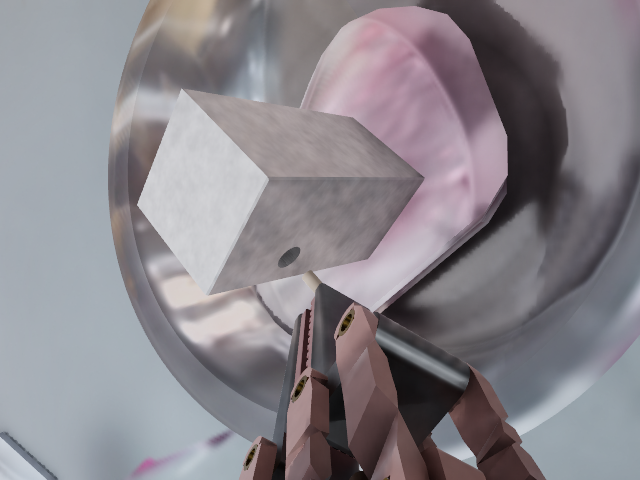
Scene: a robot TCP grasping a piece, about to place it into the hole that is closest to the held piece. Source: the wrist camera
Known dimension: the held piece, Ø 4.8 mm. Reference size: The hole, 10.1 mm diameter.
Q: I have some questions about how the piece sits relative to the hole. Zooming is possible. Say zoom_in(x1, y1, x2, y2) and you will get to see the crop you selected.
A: zoom_in(260, 210, 360, 310)
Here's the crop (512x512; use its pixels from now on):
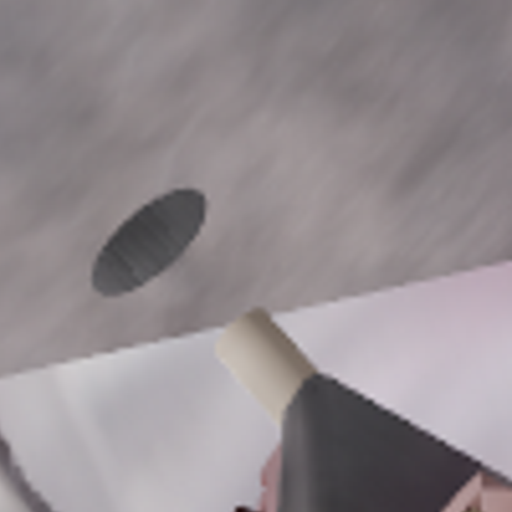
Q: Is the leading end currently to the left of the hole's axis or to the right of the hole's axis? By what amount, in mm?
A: Right, 1 mm
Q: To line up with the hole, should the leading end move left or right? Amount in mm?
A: Left, 1 mm
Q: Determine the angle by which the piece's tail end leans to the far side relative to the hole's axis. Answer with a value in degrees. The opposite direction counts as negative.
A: 0
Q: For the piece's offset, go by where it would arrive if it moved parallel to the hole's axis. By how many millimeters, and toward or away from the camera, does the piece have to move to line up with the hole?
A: 9 mm toward the camera.
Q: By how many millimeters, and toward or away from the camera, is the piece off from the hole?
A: 9 mm away from the camera.
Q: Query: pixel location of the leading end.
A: (240, 332)
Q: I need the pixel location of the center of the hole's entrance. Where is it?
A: (149, 242)
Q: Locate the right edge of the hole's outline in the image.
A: (203, 194)
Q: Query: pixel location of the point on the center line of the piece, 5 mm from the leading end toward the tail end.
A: (283, 380)
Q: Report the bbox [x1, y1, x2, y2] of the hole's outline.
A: [91, 188, 207, 295]
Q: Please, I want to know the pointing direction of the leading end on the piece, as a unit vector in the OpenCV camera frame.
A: [-0.62, -0.66, 0.41]
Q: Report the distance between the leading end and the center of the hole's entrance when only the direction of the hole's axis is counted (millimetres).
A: 6 mm
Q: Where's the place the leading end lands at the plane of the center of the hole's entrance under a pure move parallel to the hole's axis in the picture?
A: (190, 277)
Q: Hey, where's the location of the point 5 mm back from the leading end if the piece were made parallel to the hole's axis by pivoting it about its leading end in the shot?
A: (283, 380)
